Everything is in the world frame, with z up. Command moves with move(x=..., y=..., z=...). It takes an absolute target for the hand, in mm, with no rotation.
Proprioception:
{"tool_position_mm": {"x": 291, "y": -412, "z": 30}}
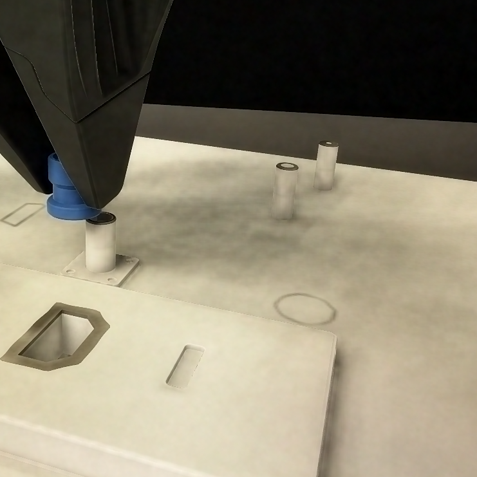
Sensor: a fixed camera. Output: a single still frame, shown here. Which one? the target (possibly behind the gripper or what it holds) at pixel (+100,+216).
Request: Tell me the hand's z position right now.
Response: 30

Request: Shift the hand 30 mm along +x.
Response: move(x=321, y=-412, z=30)
